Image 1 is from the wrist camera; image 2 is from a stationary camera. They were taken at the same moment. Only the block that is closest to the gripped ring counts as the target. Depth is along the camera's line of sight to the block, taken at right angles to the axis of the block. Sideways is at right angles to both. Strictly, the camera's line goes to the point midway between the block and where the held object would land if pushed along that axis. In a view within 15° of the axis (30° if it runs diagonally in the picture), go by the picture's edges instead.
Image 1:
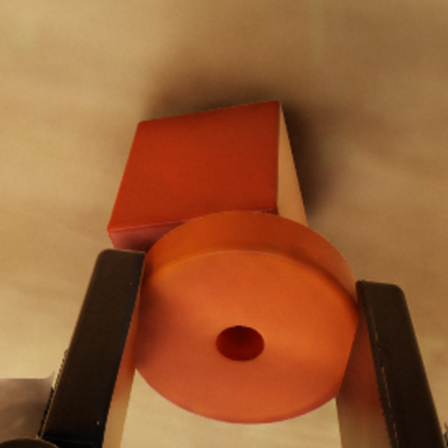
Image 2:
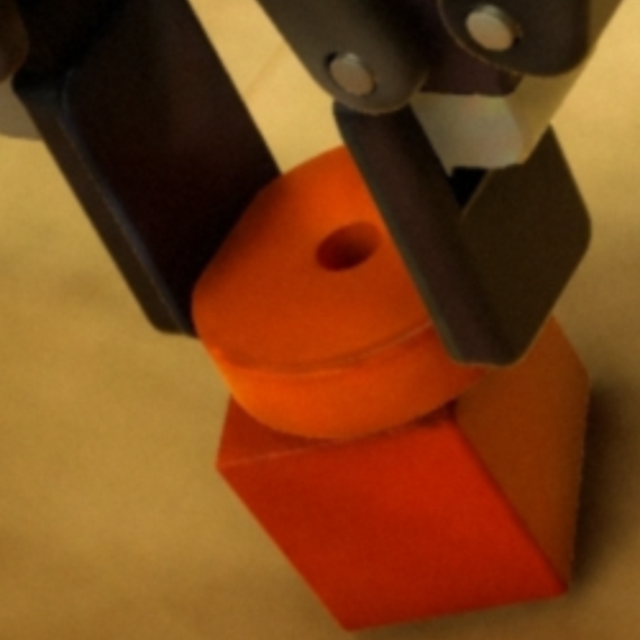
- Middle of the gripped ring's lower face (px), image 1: (244, 301)
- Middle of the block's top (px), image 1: (212, 293)
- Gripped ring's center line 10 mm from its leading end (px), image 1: (243, 345)
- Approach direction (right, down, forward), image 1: [0.10, -0.59, 0.80]
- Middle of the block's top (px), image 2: (349, 326)
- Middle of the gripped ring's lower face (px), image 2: (386, 312)
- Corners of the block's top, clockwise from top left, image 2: (255, 240), (483, 189), (452, 420), (209, 468)
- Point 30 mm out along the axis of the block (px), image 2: (225, 141)
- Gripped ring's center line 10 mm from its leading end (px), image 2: (351, 246)
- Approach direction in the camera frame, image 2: [0.35, 0.66, 0.67]
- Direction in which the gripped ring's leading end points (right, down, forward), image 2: [0.31, 0.72, 0.62]
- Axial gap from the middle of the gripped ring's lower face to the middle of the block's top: 1.8 mm
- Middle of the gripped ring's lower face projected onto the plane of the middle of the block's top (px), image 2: (393, 322)
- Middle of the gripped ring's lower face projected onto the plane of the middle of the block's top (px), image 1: (245, 293)
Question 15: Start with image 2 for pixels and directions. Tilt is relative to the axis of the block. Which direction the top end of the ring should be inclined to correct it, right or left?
It should be inclined to the left.
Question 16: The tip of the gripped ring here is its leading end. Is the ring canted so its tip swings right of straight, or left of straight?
Left
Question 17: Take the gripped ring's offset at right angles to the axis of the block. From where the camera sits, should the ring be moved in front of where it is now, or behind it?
behind
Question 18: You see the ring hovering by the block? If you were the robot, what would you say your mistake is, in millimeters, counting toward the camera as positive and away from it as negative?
+3.6 mm
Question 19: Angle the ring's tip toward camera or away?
away
